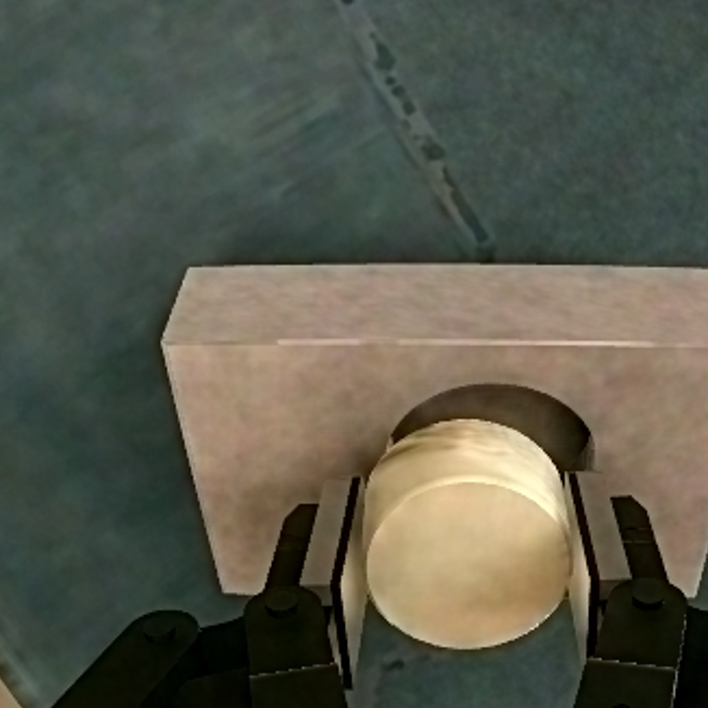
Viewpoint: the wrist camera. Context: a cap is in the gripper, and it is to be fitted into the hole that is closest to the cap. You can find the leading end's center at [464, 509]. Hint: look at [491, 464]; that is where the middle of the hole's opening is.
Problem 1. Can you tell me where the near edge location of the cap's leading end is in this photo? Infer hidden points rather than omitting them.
[462, 419]
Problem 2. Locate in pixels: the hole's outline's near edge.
[492, 383]
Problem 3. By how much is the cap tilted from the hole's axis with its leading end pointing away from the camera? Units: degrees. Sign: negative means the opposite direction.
15
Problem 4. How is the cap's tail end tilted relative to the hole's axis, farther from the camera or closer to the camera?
Closer
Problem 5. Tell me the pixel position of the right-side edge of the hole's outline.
[596, 464]
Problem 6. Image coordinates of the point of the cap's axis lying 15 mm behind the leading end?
[467, 554]
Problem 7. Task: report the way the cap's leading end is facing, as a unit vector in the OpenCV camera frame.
[-0.01, -0.48, 0.87]
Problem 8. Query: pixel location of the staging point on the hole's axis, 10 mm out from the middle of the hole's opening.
[491, 501]
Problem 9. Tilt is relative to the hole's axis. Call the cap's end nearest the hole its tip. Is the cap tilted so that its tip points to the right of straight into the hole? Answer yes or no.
no
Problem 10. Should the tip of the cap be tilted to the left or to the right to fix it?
The tip should be tilted to the right.
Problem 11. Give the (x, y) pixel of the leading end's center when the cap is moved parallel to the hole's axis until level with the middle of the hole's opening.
[464, 465]
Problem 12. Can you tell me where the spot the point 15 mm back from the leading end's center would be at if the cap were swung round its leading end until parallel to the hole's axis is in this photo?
[463, 570]
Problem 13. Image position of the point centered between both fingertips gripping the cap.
[466, 531]
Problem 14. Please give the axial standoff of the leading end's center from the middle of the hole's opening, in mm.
12.1
